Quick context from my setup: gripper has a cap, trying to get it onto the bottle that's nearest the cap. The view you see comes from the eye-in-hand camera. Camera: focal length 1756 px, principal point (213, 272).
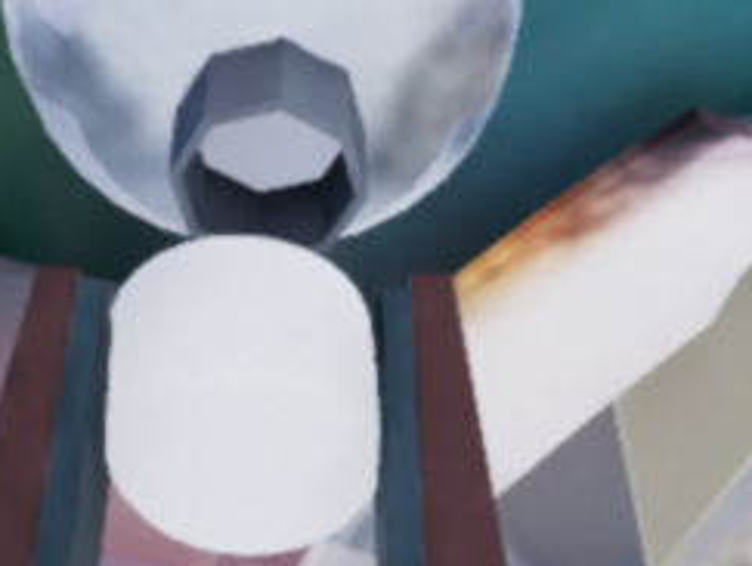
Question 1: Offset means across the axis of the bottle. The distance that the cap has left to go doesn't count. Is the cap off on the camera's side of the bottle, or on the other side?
the other side
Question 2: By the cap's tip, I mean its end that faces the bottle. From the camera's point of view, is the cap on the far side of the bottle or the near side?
The far side
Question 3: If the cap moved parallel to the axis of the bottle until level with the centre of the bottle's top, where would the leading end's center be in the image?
(247, 207)
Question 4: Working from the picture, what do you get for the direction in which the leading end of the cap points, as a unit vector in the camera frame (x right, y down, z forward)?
[0.04, -0.66, 0.75]
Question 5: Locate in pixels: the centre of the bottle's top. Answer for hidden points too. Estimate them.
(267, 187)
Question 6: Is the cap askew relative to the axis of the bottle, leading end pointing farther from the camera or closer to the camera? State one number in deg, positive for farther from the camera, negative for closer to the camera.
-5
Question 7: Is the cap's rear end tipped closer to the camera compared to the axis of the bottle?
no
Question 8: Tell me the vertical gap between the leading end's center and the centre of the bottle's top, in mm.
24.8 mm
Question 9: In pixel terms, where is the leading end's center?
(240, 335)
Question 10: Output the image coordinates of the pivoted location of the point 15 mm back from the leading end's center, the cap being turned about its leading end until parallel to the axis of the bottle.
(235, 427)
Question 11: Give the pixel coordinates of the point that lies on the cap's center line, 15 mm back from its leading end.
(236, 438)
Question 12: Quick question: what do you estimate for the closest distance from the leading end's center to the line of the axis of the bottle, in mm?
3.7 mm
